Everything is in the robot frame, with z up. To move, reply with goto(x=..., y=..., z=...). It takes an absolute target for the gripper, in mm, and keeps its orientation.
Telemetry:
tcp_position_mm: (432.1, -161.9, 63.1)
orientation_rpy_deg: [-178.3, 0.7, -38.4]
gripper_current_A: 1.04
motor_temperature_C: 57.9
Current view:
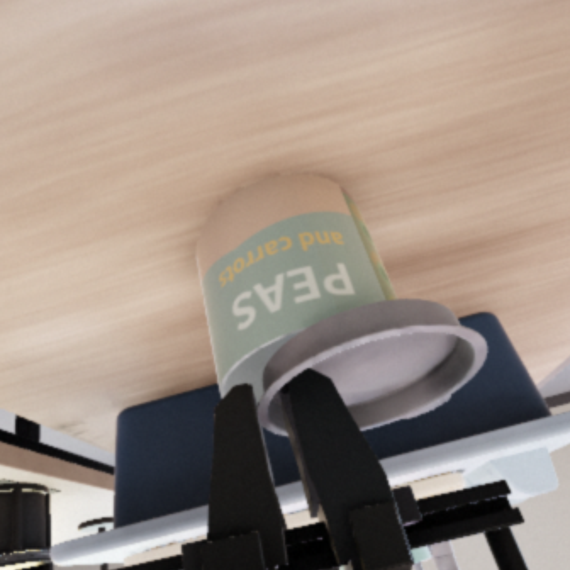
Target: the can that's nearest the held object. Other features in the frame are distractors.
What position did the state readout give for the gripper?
(432.1, -161.9, 63.1)
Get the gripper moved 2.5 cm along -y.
goto(x=432.1, y=-186.9, z=63.1)
